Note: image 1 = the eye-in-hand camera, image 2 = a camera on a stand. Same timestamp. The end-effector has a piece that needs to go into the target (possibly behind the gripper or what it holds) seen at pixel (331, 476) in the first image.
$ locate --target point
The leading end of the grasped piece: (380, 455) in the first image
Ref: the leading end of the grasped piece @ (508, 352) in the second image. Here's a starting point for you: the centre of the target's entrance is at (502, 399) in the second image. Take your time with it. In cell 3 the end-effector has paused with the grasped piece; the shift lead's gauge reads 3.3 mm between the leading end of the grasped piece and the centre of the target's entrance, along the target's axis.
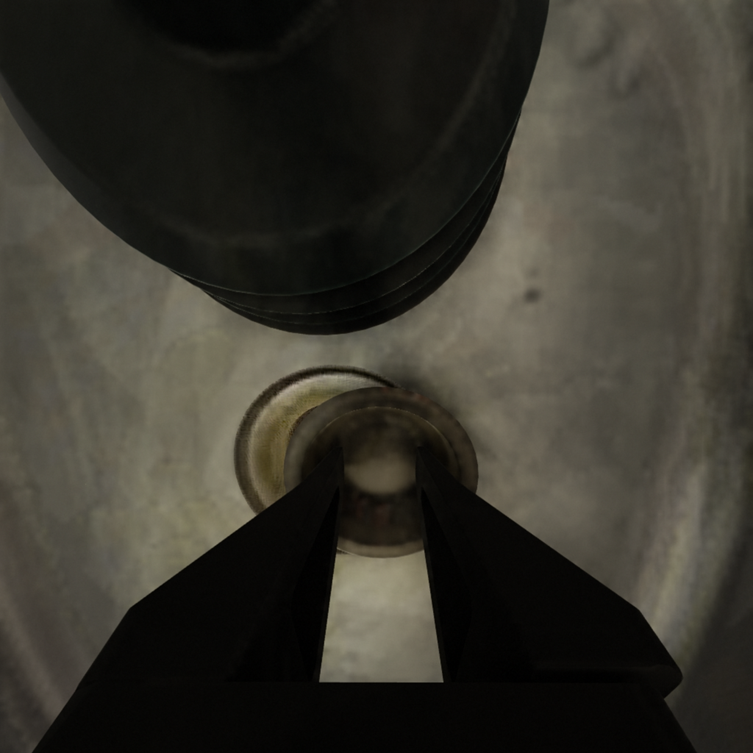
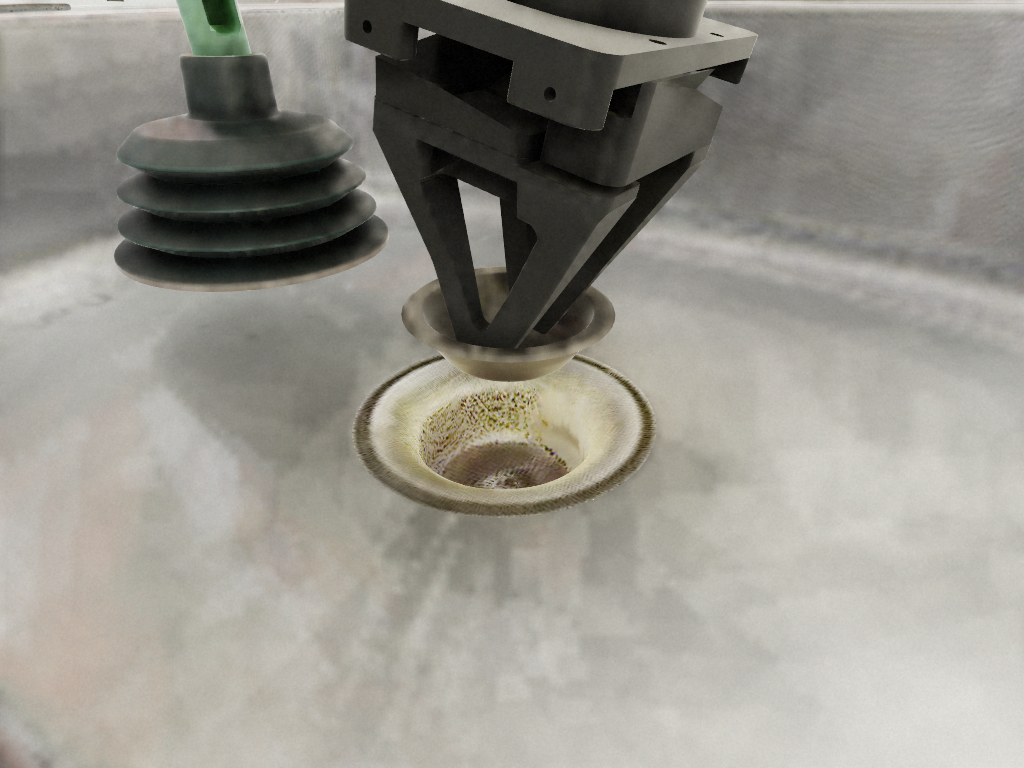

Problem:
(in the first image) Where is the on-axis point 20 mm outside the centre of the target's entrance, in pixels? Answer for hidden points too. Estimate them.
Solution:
(321, 506)

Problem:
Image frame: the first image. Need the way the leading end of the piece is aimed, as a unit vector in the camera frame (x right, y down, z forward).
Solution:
[0.03, -0.25, 0.97]

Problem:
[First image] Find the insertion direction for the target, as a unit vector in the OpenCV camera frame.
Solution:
[0.02, -0.22, 0.98]

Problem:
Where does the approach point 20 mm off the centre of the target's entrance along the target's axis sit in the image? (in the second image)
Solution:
(500, 343)

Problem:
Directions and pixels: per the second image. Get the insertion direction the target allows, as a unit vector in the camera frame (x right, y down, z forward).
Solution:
[0.01, 0.86, 0.52]

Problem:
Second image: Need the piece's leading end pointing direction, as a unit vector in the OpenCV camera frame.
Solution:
[-0.01, 0.84, 0.54]

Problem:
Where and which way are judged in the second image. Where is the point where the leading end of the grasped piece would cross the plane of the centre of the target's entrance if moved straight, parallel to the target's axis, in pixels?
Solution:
(508, 361)

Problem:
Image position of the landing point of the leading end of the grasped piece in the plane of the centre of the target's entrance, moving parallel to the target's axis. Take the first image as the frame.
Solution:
(380, 451)

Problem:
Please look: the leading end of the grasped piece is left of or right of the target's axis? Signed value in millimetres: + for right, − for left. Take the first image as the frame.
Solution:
19

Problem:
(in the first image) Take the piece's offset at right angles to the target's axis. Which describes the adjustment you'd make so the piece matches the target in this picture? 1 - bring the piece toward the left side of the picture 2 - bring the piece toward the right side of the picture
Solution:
1

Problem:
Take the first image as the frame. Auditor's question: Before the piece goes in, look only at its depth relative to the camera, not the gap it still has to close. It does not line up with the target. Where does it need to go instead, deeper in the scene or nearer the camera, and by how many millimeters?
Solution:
Deeper in the scene, 15 mm

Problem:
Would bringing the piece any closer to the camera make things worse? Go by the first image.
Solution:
Yes

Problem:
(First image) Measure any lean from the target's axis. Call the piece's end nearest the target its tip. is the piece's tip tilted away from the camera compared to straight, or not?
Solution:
no

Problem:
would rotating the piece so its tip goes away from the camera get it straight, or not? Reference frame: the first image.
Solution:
yes
